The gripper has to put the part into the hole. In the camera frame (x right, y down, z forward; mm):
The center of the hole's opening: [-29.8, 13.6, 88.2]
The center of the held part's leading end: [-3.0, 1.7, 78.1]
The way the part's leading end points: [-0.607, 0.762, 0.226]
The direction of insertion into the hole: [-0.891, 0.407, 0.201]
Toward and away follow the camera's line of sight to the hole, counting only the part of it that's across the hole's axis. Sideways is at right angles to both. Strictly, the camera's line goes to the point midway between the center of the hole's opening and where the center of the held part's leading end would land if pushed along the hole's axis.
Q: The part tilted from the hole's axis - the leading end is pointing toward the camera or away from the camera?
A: Away
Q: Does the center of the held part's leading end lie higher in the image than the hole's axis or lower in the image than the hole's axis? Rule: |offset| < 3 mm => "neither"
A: neither
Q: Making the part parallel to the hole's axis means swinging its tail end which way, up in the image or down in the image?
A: Down
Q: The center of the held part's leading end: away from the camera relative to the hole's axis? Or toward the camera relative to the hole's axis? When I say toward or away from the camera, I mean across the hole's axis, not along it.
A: Toward
